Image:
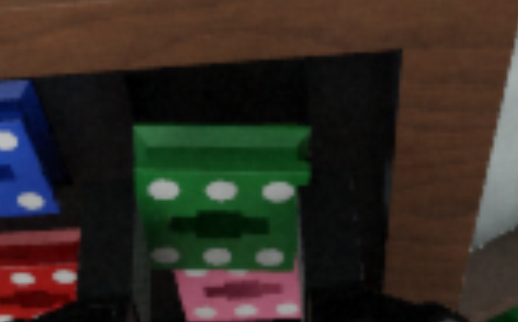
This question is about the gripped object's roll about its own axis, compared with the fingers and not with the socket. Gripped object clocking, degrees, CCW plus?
-6°
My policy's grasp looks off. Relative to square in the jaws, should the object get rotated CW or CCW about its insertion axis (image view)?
CCW
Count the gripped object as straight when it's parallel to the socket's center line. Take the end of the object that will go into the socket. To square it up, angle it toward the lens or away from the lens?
Toward the lens
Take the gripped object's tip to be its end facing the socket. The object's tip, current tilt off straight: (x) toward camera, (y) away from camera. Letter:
y
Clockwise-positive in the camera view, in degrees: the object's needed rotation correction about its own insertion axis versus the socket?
-8°
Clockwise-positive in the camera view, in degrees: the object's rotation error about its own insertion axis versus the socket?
8°
